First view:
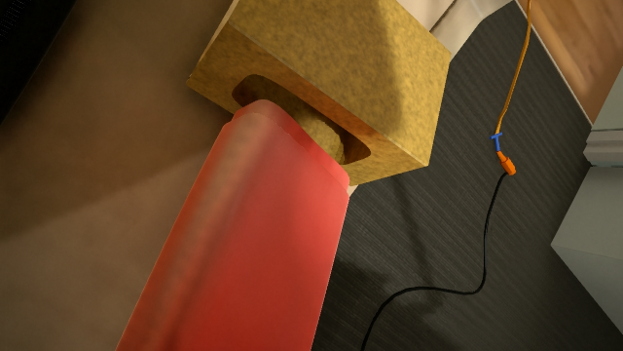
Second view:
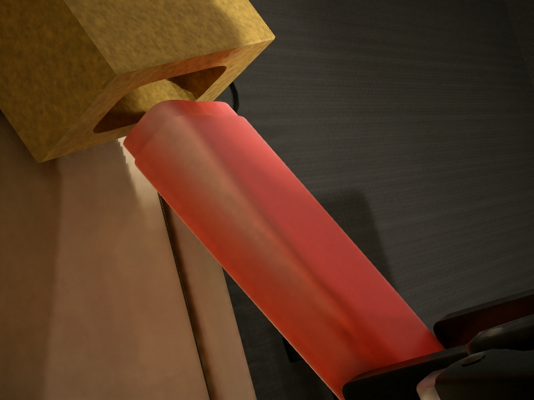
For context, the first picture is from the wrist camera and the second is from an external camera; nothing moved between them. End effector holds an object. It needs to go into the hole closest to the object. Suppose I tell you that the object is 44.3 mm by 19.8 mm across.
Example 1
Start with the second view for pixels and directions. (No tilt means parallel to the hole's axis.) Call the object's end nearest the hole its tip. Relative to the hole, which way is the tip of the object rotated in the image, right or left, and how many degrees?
Left, 5 degrees
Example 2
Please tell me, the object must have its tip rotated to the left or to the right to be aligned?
To the right.
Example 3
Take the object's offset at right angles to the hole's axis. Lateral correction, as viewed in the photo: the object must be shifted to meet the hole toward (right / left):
Right
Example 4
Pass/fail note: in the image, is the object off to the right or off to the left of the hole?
Off to the left
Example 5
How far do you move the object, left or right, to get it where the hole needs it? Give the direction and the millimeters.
1 mm right
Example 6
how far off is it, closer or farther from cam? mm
farther, 2 mm
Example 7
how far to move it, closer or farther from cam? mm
closer, 2 mm
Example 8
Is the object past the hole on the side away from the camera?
Yes
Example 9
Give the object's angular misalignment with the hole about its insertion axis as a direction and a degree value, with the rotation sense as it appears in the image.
clockwise 13 deg
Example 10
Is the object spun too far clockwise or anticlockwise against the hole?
clockwise
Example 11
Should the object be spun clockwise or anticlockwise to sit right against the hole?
anticlockwise
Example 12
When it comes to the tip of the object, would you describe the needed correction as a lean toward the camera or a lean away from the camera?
Toward
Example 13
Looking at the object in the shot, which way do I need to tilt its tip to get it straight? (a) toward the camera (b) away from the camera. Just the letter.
a
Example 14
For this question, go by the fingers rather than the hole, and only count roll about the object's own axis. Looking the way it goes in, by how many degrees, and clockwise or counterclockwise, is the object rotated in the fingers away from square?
It's rotated 18° clockwise away from square.
